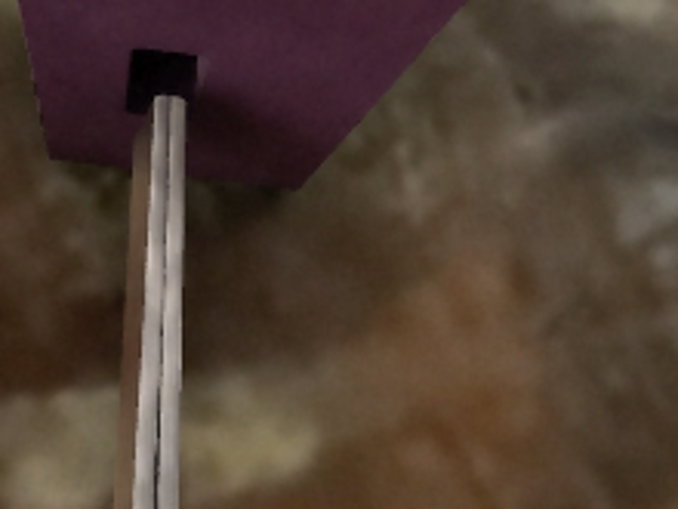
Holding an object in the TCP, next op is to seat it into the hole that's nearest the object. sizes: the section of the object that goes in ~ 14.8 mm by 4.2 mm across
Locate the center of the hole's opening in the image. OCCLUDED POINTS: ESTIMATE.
(163, 87)
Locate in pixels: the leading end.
(158, 117)
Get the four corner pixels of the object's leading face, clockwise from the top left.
(155, 91), (187, 95), (161, 139), (133, 136)
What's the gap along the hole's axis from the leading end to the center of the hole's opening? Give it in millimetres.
3 mm
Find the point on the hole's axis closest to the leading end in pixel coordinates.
(161, 109)
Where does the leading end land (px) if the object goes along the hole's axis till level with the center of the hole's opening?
(161, 95)
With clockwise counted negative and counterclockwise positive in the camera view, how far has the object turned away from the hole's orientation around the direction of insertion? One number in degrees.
-8°
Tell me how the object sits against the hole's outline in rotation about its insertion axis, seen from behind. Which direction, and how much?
Clockwise, 8 degrees
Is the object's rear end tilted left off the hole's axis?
No
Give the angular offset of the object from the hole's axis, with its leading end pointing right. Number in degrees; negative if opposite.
-4
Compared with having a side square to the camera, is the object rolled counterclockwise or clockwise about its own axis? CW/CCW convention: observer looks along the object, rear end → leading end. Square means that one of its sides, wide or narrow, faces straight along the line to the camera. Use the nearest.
Clockwise
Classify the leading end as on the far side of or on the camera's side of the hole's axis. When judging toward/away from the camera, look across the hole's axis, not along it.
Far side
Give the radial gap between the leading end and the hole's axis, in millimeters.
3 mm
